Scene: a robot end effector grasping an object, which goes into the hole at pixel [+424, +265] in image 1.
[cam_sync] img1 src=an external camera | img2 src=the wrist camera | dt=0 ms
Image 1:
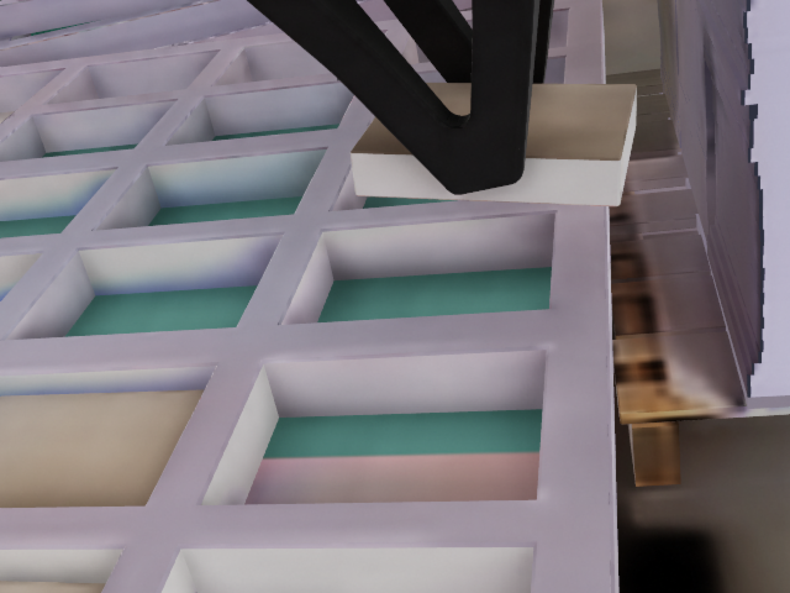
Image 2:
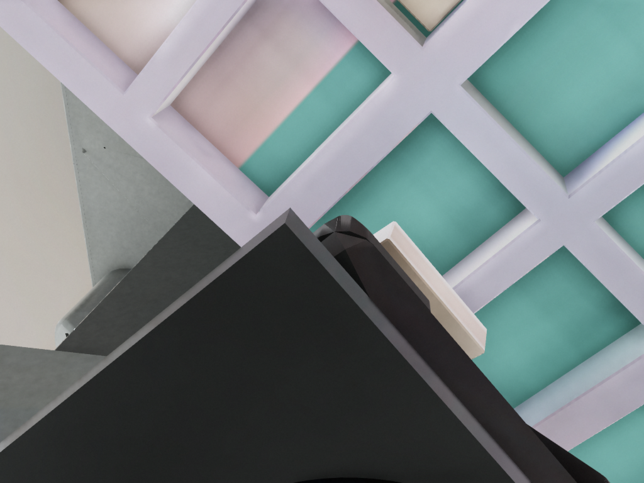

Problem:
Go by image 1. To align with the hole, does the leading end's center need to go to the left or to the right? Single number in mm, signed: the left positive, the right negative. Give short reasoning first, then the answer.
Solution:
Leading end at [500, 161], hole at [424, 265]
Gap along the axis ≈ 21.2 mm
Pushed straight in, it lands at [511, 249]
Its miss has a component of 89.1 px to the right
Scale that way ≈ 4.56 px/mm
Offset = 89.1 / 4.56 = 19.5 mm
Final answer: 19.5

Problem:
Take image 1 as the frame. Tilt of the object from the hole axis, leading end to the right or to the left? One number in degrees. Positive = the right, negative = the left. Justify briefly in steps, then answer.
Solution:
Leading end at [500, 161]
10 mm back along its center line: [498, 116]
If it were straight, that would be at [494, 116]
The difference has a component of 3.6 px to the right
At about 4.93 px/mm, that's 3.6 / 4.93 = 0.7 mm
Its tail end leans asin(0.7 / 10) = 4° that way, so its leading end points to the left
Final answer: -4

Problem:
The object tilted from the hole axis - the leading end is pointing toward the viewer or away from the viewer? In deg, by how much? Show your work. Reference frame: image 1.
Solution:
Leading end at [500, 161]
10 mm back along its center line: [498, 116]
If it were straight, that would be at [494, 116]
The difference has a component of 0.3 px toward the viewer
At about 1.87 px/mm, that's 0.3 / 1.87 = 0.2 mm
Its tail end leans asin(0.2 / 10) = 1° that way, so its leading end points away from the viewer
Final answer: Away, 1 degree

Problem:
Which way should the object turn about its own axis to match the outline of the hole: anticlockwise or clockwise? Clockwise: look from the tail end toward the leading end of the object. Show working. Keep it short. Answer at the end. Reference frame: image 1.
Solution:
Across its leading end, its midline runs from [381, 157] to [628, 164]
Matched to the hole, that would run from [377, 163] to [628, 158]
So it's rolled about 6° clockwise
Final answer: Anticlockwise

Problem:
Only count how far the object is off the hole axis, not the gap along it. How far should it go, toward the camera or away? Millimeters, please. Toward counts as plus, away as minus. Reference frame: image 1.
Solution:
+1.5 mm

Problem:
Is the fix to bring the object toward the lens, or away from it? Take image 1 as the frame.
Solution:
Toward the lens, 1.5 mm.
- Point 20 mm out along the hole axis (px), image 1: [409, 184]
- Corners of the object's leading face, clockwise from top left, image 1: [403, 122], [635, 127], [619, 207], [354, 197]
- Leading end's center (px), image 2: [363, 323]
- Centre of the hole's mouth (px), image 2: [408, 234]
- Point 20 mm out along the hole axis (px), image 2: [401, 265]
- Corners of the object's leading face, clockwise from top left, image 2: [248, 317], [395, 219], [488, 329], [336, 411]
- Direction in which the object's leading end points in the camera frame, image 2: [0.25, -0.46, 0.86]
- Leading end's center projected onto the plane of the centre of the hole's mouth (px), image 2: [374, 286]

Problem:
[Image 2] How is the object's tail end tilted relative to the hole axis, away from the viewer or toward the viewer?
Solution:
Away

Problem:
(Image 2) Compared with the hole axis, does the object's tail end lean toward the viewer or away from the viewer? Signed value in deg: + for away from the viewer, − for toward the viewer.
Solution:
4
